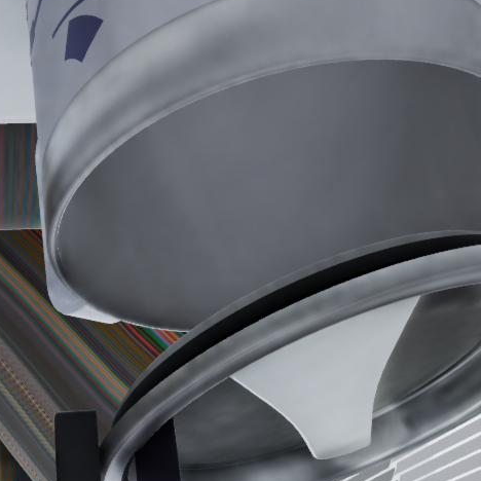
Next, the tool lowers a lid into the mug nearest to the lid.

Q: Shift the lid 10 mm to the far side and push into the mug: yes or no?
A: No. That move goes the wrong way. Swing the lid's back end 12° left, pivoting on its leading end. Shift the lid 10 mm to the near side. Then slide it straight in.

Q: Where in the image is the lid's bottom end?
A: (313, 369)

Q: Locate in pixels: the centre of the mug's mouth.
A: (281, 231)

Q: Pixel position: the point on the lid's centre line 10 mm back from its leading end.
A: (336, 415)

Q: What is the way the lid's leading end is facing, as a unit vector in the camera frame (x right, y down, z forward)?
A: [-0.28, -0.84, 0.46]

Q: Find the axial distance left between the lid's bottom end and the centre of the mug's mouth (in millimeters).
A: 25

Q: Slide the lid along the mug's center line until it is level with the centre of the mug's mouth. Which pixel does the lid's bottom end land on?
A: (288, 256)
